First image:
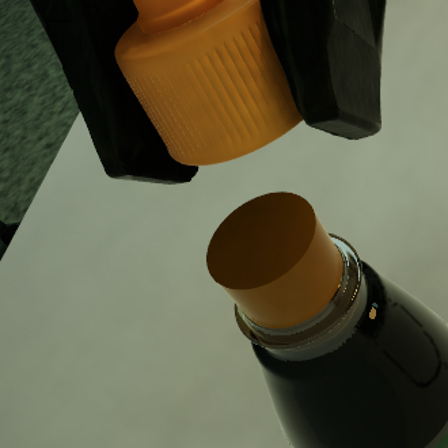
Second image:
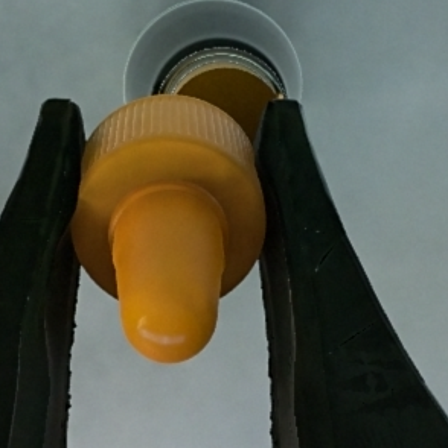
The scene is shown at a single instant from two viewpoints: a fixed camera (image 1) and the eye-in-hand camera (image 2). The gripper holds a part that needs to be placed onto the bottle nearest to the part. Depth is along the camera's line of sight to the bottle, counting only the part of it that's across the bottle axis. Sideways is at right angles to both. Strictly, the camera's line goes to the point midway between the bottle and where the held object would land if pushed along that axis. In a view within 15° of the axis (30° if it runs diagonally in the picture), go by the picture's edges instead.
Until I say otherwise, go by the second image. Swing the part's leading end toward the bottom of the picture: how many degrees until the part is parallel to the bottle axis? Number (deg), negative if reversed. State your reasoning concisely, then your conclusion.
Leading end at [168, 178]
30 mm back along its center line: [170, 268]
If it were straight, that would be at [163, 232]
The difference has a component of 36.3 px toward the bottom of the picture
At about 7.06 px/mm, that's 36.3 / 7.06 = 5.1 mm
Its tail end leans asin(5.1 / 30) = 10° that way, so its leading end points toward the top of the picture
Answer: 10
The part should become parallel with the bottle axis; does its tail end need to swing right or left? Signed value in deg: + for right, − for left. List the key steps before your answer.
Leading end at [168, 178]
30 mm back along its center line: [170, 268]
If it were straight, that would be at [163, 232]
The difference has a component of 6.7 px right
At about 7.33 px/mm, that's 6.7 / 7.33 = 0.9 mm
Its tail end leans asin(0.9 / 30) = 2° that way, so its leading end points left
Answer: -2
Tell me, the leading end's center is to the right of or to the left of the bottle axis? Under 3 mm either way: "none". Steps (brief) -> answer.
Leading end at [168, 178], bottle at [225, 126]
Gap along the axis ≈ 28.5 mm
Pushed straight on, it lands at [170, 146]
Its miss has a component of 54.2 px left
Scale that way ≈ 4.63 px/mm
Offset = 54.2 / 4.63 = 11.7 mm
Answer: Left
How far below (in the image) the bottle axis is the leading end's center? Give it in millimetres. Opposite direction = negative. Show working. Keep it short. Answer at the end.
Leading end at [168, 178], bottle at [225, 126]
Gap along the axis ≈ 28.5 mm
Pushed straight on, it lands at [170, 146]
Its miss has a component of 20.2 px toward the bottom of the picture
Scale that way ≈ 4.55 px/mm
Offset = 20.2 / 4.55 = 4.4 mm
Answer: 4.4
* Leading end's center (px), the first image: [249, 110]
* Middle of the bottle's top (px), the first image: [260, 238]
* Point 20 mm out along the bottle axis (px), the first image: [211, 174]
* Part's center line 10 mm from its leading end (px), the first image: [222, 59]
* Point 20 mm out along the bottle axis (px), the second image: [231, 144]
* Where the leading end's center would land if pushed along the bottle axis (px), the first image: [313, 212]
